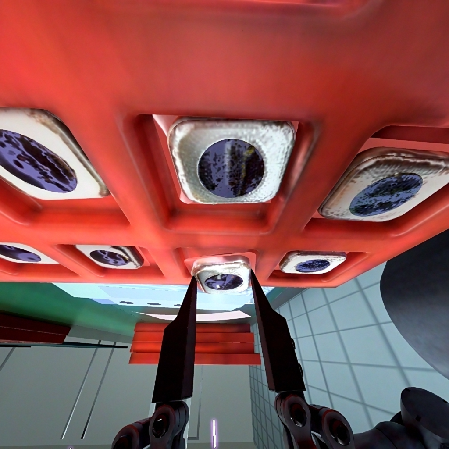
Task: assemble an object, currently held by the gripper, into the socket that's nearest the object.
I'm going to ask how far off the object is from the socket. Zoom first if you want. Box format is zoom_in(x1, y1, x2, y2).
zoom_in(130, 150, 330, 350)
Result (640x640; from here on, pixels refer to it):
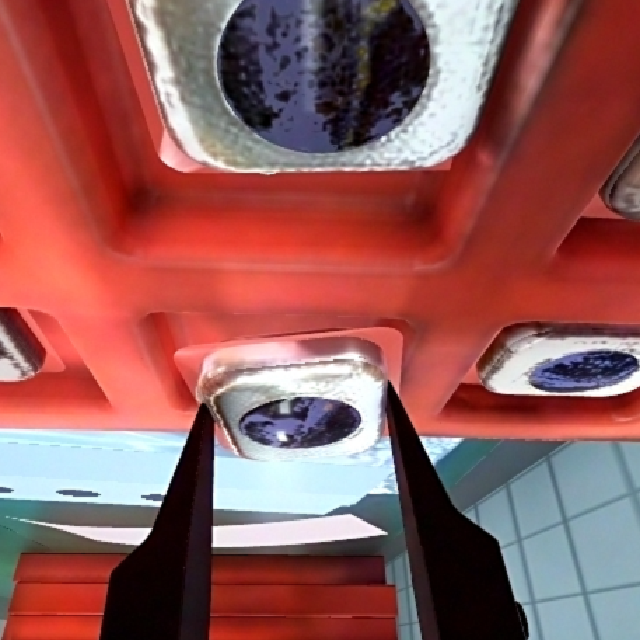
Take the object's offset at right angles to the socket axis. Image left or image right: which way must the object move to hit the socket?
Image left
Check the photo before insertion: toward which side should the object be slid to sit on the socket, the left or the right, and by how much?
The left, 5.0 mm
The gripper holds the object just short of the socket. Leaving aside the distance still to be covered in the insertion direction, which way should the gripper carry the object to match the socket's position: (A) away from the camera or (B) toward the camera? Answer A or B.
A
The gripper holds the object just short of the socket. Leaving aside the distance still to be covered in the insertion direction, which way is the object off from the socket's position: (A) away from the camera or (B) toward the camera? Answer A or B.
B
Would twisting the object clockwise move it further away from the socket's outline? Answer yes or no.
No
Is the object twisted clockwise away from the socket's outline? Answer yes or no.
No
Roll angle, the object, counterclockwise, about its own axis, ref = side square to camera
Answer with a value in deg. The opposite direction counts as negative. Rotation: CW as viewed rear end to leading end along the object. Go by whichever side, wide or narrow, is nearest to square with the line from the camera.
4.7
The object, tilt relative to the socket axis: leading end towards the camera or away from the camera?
Away
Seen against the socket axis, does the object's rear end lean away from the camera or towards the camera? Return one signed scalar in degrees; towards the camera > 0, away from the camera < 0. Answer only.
4.9
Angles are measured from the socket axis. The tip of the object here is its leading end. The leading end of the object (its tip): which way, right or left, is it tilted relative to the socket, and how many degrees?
Left, 3.1°
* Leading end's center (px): (298, 382)
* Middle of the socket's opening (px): (277, 375)
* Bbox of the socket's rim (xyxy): [134, 311, 421, 419]
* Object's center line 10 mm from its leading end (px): (300, 425)
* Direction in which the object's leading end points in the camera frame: [-0.05, -0.73, 0.68]
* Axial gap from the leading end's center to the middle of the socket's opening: 5.6 mm
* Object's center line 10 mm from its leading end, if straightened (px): (297, 426)
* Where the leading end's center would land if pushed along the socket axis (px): (298, 359)
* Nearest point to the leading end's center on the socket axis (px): (276, 397)
